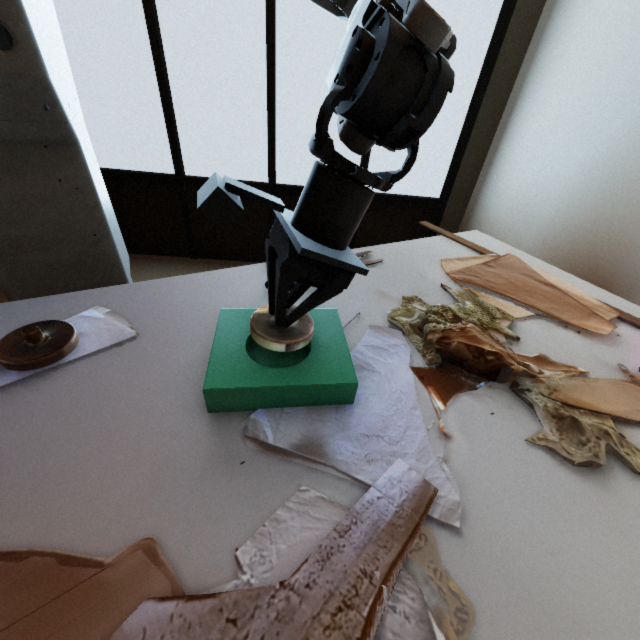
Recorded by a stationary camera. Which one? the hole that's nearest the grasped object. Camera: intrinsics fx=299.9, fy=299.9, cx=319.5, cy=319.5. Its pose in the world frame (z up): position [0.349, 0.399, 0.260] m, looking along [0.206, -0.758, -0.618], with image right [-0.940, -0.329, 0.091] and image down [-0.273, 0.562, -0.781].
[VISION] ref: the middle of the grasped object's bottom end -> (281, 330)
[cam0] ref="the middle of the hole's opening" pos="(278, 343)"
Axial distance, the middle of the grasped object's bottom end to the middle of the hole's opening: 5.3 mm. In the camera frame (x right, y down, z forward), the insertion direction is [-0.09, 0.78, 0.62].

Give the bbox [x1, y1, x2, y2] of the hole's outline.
[245, 323, 311, 368]
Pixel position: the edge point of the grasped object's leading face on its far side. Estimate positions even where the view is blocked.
(281, 312)
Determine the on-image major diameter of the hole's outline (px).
66 px
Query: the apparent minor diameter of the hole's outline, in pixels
45 px
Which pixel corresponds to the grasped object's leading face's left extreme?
(250, 329)
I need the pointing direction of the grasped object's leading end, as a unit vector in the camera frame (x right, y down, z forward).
[-0.15, 0.78, 0.61]
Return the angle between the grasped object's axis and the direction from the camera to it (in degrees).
50°
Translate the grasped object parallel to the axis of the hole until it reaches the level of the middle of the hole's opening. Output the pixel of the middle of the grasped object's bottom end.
(281, 334)
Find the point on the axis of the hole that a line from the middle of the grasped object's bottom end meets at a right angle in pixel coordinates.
(278, 340)
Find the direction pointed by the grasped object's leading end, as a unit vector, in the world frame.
[0.05, 0.03, -1.00]
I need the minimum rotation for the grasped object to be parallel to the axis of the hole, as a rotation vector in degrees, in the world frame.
[-2, 3, 0]
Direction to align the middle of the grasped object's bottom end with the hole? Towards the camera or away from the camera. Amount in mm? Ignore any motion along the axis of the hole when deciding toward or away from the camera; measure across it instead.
Towards, 15.5 mm
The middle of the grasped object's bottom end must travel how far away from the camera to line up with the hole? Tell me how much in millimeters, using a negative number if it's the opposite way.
-15.5
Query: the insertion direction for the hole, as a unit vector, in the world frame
[0.00, 0.00, -1.00]
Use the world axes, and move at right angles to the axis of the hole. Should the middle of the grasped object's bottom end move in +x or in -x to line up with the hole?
-x
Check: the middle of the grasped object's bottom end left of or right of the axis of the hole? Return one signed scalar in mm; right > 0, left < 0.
3.0
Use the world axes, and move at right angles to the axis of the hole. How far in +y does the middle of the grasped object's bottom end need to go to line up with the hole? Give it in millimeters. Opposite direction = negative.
15.4
